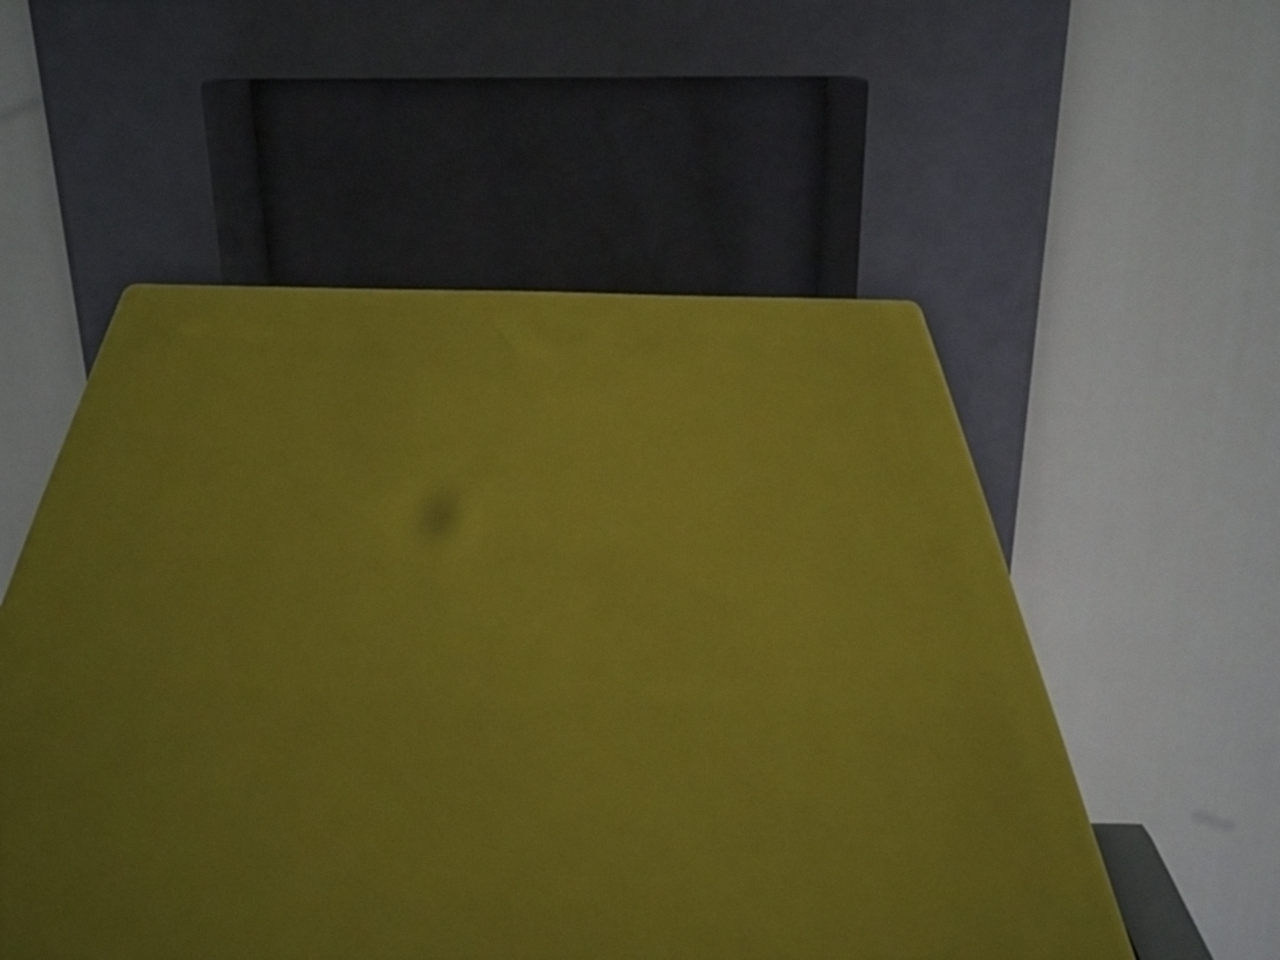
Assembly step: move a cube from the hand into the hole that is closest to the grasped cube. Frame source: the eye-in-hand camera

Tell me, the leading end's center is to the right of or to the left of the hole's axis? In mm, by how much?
1 mm left
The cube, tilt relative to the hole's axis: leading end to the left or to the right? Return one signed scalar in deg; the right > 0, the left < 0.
-1
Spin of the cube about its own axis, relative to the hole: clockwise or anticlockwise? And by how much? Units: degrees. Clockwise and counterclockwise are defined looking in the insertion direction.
2° clockwise
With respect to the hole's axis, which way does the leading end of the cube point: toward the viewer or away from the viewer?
toward
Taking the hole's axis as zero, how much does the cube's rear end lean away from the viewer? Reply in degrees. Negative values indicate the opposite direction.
25
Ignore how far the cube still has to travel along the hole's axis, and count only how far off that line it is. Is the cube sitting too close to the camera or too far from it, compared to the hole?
Too far
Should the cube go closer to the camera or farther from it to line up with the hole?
Closer
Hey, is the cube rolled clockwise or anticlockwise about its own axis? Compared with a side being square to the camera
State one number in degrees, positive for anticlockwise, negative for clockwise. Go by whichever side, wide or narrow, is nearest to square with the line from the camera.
0
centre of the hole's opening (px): (548, 400)
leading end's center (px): (530, 552)
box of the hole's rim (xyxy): [199, 75, 869, 683]
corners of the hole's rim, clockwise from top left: (199, 78), (869, 75), (836, 665), (268, 683)
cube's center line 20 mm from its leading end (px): (527, 740)
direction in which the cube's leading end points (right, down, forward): [-0.05, -0.71, 0.70]
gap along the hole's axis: 15 mm
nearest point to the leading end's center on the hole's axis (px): (546, 449)
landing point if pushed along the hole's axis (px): (533, 492)
